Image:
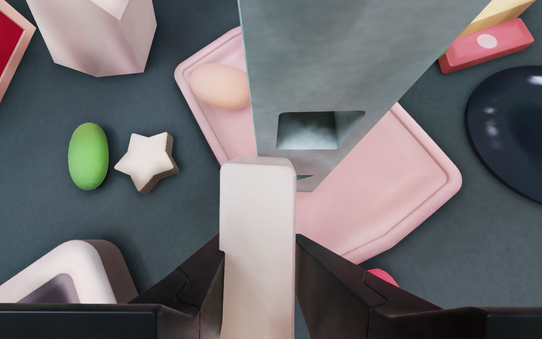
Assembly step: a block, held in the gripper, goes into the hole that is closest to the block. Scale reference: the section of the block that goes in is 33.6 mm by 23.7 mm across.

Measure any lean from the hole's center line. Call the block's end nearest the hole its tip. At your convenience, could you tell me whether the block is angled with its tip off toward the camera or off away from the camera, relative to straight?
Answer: Toward

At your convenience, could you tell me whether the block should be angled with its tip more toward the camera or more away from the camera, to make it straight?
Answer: Away

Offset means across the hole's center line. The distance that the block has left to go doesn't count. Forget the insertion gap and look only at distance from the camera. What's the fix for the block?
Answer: Move it toward the camera.

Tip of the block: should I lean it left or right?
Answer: Left.

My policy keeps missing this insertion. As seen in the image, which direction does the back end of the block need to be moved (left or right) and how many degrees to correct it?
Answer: Right, 3 degrees

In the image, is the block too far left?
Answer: Yes
